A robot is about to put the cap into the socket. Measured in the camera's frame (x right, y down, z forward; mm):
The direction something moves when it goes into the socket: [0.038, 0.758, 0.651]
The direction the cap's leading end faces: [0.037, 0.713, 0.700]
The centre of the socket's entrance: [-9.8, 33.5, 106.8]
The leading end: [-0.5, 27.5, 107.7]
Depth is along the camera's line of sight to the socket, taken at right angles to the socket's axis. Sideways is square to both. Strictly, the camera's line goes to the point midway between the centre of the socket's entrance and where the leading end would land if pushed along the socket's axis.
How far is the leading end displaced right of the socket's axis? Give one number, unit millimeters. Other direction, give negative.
10.0
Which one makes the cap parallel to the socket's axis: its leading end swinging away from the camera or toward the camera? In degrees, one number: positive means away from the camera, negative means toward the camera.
-3.8
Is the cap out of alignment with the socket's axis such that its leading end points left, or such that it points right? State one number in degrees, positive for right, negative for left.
0.5
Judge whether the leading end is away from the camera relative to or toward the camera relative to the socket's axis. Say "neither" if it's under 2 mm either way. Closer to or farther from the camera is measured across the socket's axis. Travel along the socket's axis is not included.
away
